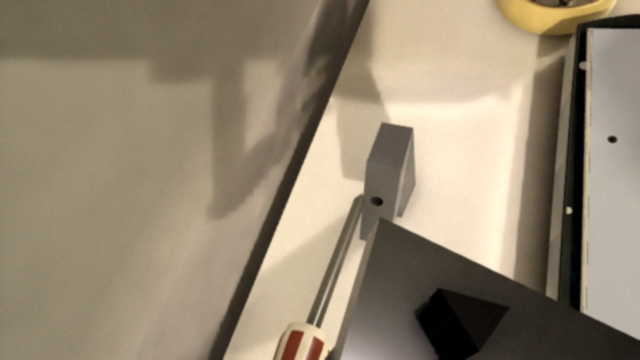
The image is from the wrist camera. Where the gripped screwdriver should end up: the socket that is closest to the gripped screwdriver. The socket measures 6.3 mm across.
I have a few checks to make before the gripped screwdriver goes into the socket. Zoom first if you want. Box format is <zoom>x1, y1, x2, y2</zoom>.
<zoom>320, 140, 420, 240</zoom>
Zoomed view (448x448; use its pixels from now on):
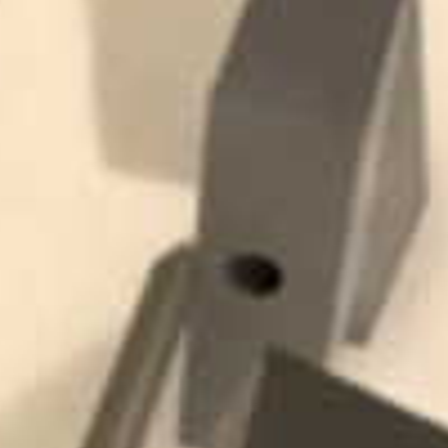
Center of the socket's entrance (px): x=254, y=274
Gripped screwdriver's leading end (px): x=191, y=234
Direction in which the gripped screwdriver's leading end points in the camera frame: [0.32, -0.62, 0.72]
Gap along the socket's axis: 2 mm
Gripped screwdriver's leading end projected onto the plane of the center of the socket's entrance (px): x=196, y=222
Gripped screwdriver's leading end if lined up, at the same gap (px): x=250, y=286
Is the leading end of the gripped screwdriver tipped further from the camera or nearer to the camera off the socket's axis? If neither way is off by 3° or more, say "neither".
neither
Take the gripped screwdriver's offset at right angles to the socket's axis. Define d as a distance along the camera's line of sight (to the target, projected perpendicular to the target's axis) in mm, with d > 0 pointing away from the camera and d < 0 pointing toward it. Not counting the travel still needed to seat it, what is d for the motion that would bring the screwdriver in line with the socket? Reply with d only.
5
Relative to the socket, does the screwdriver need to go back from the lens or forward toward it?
Back from the lens, 5 mm.
